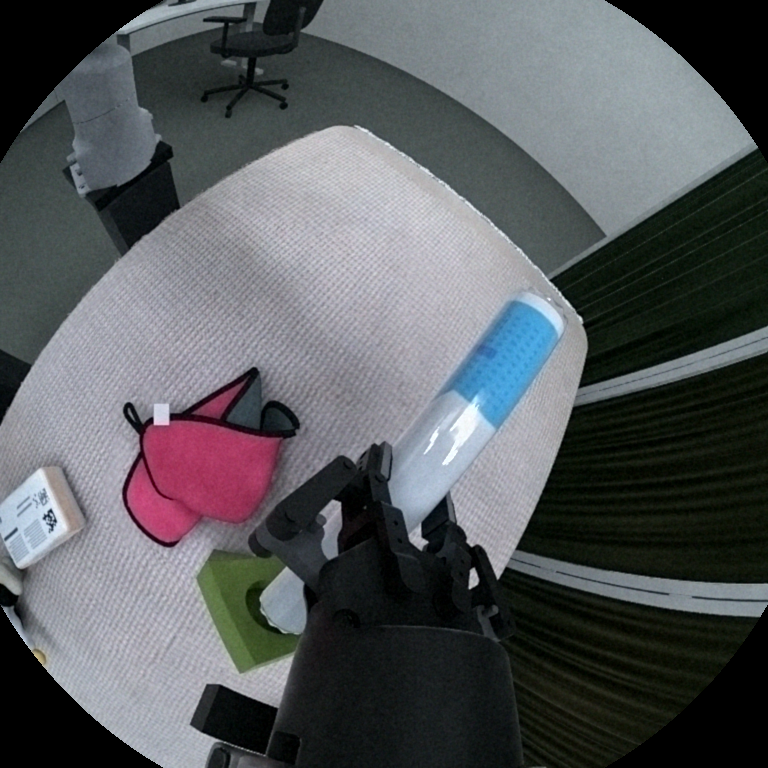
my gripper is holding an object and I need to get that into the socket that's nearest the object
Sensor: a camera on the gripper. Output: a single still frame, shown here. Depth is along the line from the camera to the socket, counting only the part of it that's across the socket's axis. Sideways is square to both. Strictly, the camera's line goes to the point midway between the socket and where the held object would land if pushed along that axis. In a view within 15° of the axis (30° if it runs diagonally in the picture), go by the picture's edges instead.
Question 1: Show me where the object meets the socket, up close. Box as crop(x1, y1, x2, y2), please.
crop(190, 440, 440, 690)
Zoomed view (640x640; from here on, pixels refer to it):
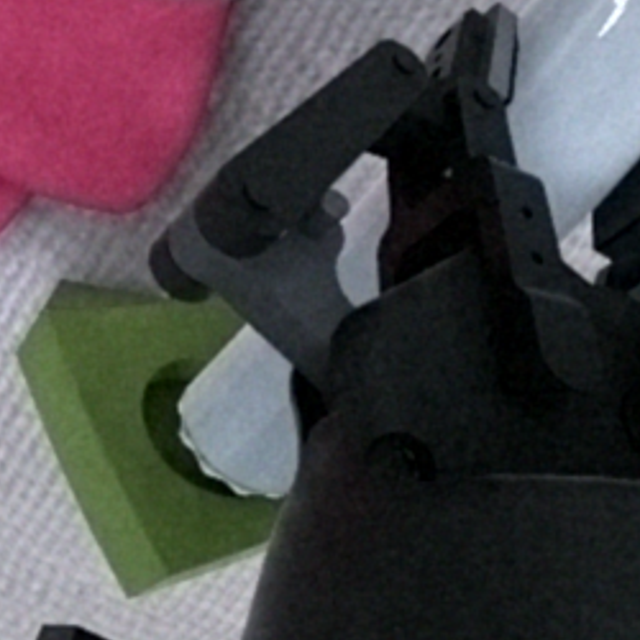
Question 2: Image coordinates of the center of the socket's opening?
(217, 425)
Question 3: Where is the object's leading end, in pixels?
(240, 439)
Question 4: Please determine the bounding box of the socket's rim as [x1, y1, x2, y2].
[141, 358, 288, 496]
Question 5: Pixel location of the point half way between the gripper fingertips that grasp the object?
(557, 97)
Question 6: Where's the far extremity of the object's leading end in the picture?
(273, 410)
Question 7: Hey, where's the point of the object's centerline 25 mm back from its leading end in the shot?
(283, 399)
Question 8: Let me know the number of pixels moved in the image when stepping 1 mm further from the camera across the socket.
2.3
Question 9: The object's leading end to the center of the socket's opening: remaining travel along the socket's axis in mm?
5.0 mm
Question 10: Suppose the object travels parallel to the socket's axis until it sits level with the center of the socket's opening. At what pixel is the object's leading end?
(233, 444)
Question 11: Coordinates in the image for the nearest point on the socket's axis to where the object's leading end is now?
(224, 419)
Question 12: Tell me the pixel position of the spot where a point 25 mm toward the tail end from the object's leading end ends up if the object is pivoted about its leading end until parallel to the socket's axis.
(279, 407)
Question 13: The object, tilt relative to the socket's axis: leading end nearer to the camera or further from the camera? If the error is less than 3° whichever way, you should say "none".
Nearer
